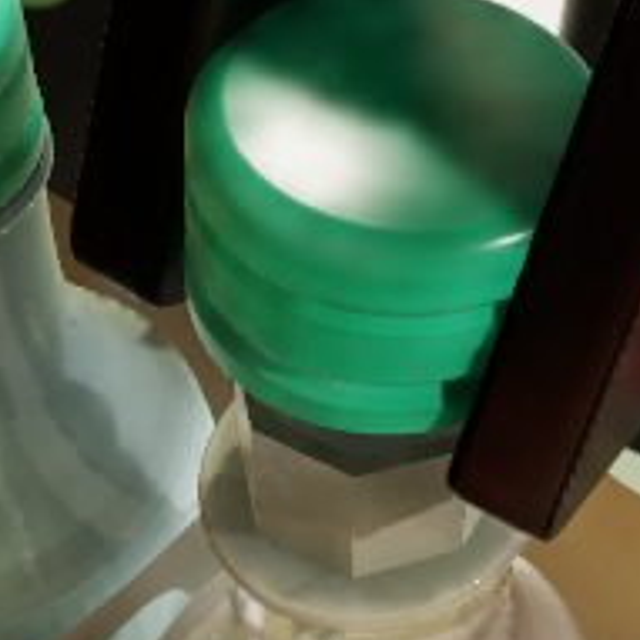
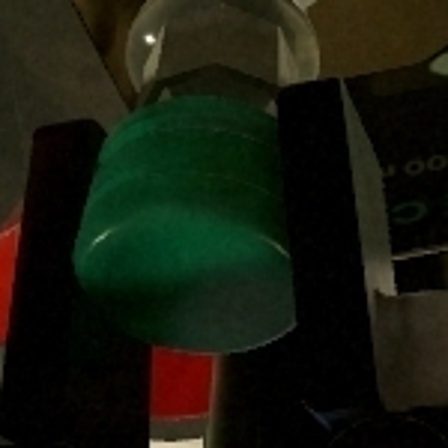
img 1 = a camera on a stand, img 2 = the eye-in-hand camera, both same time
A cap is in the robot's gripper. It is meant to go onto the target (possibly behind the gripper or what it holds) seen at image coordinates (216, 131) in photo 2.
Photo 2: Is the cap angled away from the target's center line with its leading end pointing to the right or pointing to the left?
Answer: Right

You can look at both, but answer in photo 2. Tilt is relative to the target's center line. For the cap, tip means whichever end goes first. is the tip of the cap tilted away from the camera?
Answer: no

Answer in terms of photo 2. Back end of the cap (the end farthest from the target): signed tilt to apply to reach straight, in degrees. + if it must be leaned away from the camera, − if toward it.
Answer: -3°

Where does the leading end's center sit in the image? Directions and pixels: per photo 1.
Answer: [390, 278]

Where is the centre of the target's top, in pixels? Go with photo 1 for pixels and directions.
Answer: [381, 352]

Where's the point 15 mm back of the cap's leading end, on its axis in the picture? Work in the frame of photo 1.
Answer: [410, 119]

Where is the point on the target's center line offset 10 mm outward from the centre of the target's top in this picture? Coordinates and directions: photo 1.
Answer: [384, 261]

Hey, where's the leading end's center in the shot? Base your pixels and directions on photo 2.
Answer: [208, 179]

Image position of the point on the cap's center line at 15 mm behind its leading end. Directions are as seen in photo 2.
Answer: [194, 279]

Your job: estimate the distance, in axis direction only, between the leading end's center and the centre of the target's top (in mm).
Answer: 8.5 mm

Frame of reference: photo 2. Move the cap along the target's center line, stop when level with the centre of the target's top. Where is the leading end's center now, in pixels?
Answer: [212, 132]

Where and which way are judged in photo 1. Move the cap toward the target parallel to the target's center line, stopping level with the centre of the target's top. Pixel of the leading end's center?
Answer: [387, 354]
